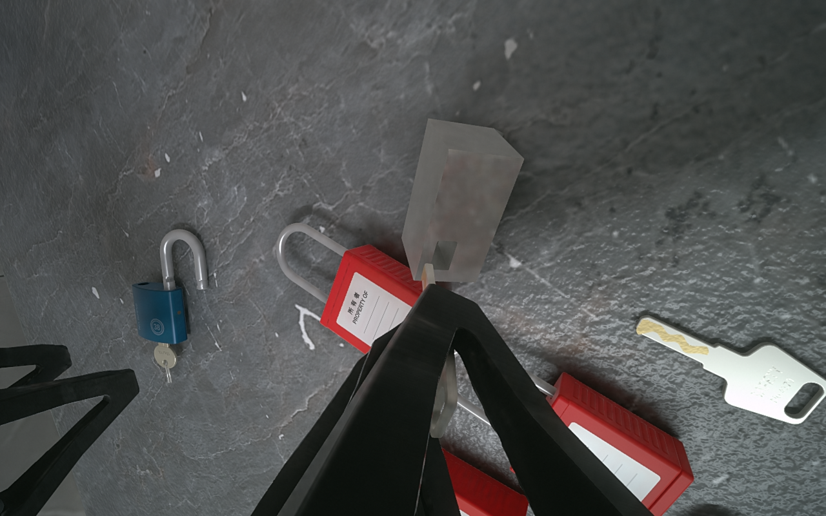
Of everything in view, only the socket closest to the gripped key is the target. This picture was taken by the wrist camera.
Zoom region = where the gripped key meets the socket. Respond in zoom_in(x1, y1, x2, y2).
zoom_in(360, 200, 460, 300)
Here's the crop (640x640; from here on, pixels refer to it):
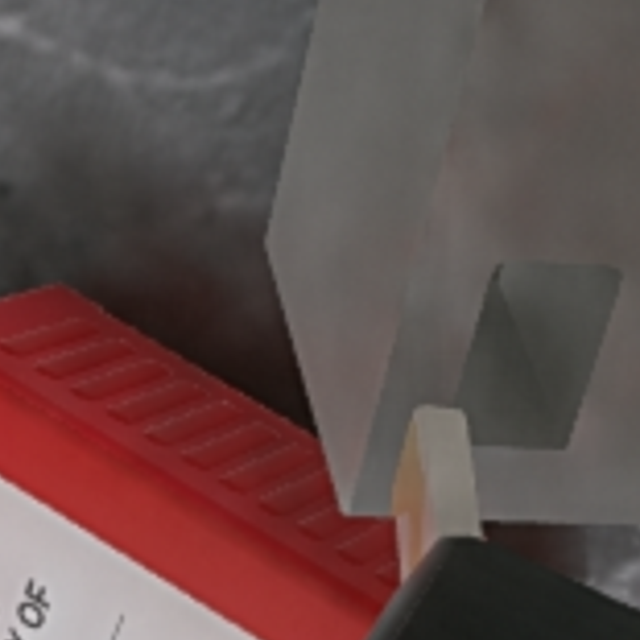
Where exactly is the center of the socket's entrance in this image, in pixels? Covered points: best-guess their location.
[532, 357]
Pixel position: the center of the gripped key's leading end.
[426, 441]
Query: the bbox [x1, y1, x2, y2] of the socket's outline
[441, 258, 627, 450]
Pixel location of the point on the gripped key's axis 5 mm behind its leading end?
[433, 507]
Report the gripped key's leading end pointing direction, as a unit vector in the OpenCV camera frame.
[-0.04, -0.63, 0.78]
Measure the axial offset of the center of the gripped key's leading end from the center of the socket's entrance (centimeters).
0.28 cm
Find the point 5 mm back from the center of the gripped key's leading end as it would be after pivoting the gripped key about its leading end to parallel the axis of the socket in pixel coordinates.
[447, 505]
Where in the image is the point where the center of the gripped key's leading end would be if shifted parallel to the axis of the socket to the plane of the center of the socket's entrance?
[414, 407]
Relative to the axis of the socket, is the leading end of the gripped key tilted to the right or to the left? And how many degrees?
right, 8 deg
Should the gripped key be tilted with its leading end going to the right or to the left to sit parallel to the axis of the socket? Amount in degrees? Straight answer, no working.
left, 8 deg
